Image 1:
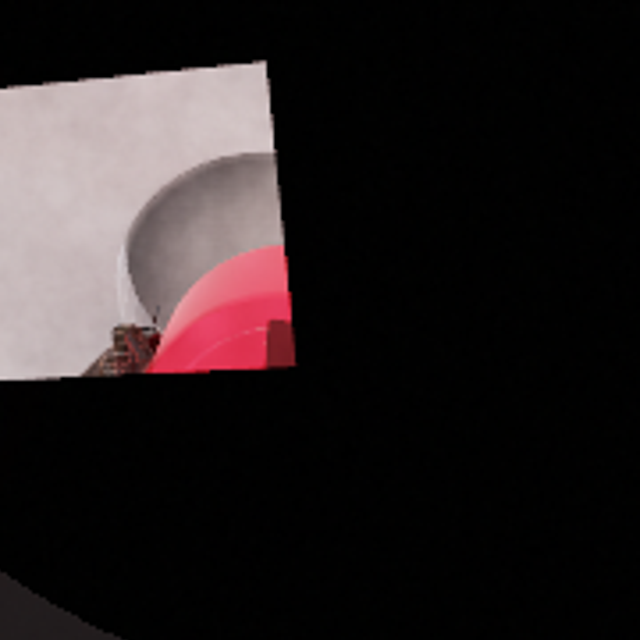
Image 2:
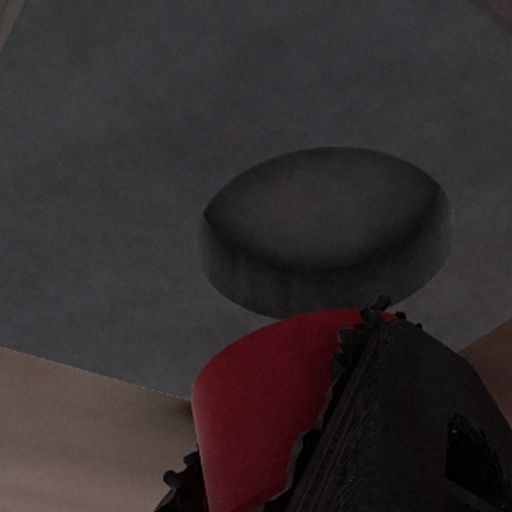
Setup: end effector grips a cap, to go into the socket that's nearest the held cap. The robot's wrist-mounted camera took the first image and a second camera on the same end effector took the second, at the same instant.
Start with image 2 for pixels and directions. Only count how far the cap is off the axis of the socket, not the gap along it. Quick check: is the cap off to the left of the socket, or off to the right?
It's off to the left.

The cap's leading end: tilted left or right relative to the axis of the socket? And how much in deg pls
9 degrees left

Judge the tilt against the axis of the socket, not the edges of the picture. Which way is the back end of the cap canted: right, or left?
It's canted right.

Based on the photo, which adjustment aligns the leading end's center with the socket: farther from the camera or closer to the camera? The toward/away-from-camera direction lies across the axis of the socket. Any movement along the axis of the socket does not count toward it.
closer

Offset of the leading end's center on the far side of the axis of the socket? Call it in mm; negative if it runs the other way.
+1.8

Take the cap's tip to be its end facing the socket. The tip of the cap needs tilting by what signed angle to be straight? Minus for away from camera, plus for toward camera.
-4°

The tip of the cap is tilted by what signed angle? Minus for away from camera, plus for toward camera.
+4°

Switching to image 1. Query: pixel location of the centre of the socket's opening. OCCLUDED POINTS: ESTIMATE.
(261, 289)

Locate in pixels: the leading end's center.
(298, 378)

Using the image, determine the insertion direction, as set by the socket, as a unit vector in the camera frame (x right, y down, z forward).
[0.11, -0.33, 0.94]

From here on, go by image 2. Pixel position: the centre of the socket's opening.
(326, 247)

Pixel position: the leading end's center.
(310, 376)

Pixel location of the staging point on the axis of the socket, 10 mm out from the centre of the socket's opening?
(332, 302)

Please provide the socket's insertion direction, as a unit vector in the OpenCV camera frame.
[-0.08, -0.84, 0.54]

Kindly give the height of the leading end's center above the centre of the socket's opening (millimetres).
20.5

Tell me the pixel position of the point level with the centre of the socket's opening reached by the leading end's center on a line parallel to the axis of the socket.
(301, 258)

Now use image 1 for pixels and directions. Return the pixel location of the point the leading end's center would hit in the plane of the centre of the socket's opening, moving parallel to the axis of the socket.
(293, 296)

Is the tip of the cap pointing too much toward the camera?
No

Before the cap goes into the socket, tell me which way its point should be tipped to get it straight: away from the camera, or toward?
Toward
